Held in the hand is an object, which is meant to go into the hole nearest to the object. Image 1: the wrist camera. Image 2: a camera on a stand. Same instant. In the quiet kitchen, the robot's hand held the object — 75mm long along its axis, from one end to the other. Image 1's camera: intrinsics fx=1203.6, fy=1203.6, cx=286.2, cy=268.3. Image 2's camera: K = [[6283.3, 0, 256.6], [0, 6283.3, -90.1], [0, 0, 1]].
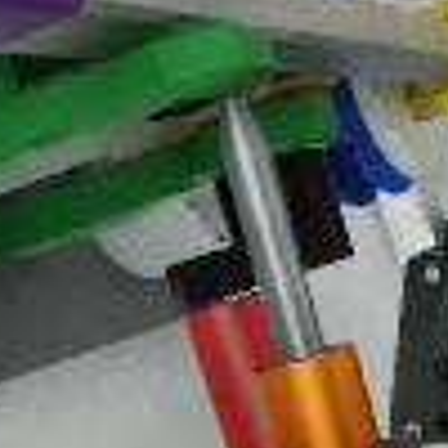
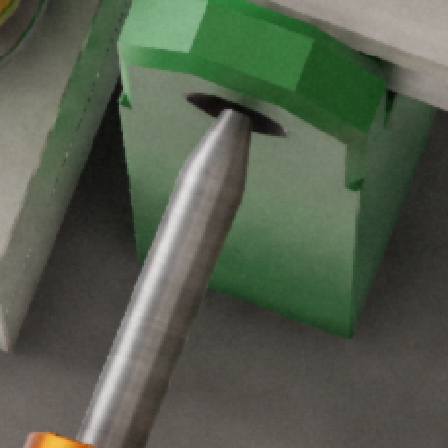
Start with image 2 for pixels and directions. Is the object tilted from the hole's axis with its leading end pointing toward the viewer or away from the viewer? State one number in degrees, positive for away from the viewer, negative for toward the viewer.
-1
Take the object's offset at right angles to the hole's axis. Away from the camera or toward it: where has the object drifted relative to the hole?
Toward it
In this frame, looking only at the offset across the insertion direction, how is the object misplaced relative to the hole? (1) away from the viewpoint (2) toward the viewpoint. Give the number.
2
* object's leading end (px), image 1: (231, 101)
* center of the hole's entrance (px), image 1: (183, 108)
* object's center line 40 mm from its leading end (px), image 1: (318, 409)
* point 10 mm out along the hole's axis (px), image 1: (206, 184)
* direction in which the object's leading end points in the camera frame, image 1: [-0.27, -0.96, -0.01]
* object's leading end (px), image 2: (238, 115)
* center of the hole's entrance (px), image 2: (237, 114)
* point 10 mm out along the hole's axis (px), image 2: (197, 216)
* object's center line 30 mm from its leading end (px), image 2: (116, 427)
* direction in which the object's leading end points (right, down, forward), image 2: [0.36, -0.91, 0.20]
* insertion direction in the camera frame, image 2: [0.36, -0.91, 0.22]
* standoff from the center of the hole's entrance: 1 mm
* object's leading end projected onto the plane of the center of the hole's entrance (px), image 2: (243, 102)
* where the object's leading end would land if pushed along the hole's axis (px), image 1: (228, 92)
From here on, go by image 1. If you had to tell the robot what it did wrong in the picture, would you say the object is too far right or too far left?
I'd say it's too far right.
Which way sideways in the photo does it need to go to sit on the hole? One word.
left
